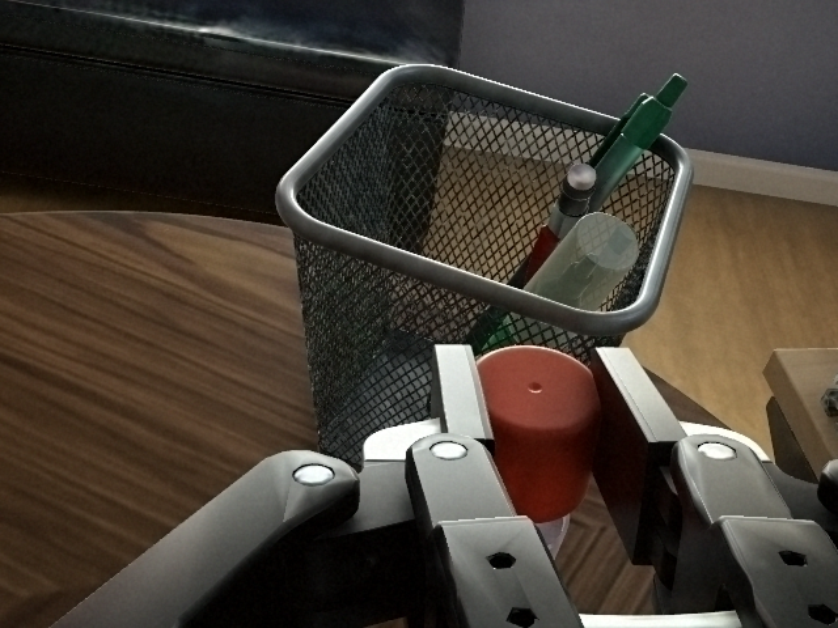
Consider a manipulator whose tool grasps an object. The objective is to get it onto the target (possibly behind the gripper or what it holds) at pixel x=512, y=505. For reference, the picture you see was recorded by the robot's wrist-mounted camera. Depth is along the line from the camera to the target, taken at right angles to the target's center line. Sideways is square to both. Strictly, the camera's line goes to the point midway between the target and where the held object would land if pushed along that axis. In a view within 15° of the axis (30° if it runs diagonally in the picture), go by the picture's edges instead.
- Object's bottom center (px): [520, 471]
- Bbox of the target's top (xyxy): [455, 458, 570, 556]
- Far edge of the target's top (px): [527, 463]
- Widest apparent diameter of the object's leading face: 138 px
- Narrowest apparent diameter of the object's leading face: 99 px
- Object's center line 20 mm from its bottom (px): [533, 393]
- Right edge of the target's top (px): [569, 526]
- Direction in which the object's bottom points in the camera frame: [-0.05, 0.80, 0.60]
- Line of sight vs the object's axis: 44 degrees

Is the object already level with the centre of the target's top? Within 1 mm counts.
No
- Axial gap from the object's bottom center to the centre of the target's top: 10.8 mm
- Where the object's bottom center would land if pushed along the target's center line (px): [508, 504]
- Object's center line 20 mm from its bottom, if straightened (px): [545, 402]

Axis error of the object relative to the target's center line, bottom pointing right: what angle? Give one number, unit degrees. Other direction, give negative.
7

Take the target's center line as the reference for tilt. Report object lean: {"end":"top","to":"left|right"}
{"end":"top","to":"left"}

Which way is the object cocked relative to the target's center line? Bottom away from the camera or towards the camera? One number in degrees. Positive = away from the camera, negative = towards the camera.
-4

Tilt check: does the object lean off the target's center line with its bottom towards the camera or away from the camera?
Towards

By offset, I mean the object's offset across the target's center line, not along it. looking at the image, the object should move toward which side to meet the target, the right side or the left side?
the right side

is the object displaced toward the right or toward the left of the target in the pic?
toward the left
